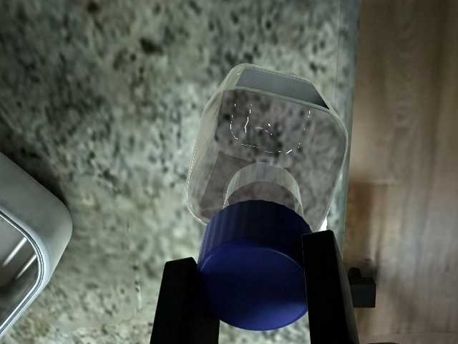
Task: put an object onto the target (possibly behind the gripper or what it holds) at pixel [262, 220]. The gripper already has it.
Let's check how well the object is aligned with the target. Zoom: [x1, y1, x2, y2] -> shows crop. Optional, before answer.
[180, 144, 380, 344]
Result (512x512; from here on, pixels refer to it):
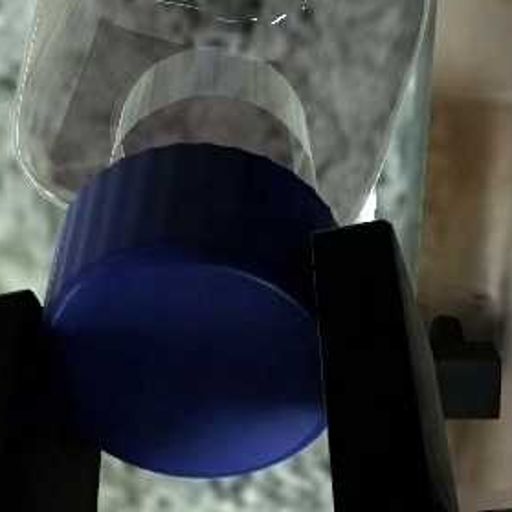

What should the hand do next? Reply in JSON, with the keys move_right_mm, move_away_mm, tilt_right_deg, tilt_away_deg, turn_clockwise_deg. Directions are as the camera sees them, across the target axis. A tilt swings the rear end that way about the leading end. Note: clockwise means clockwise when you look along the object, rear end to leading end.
{"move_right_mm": 0.8, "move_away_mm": 0.1, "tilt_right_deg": 1, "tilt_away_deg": -12, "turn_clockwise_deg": 0}

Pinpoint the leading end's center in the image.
[200, 264]

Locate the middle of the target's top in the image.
[209, 195]

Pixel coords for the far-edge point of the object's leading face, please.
[196, 373]

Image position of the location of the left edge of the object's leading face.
[56, 255]

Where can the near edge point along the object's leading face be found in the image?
[203, 142]

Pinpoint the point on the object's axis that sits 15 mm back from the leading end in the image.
[192, 362]

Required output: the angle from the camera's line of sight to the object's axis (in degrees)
39°

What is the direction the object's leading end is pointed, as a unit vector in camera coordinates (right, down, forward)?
[0.10, -0.49, 0.86]

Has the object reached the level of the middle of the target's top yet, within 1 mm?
no

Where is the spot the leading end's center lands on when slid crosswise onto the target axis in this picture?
[207, 265]

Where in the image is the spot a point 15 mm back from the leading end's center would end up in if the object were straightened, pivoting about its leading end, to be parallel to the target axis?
[196, 335]

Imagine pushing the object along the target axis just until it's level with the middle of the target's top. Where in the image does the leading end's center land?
[203, 193]
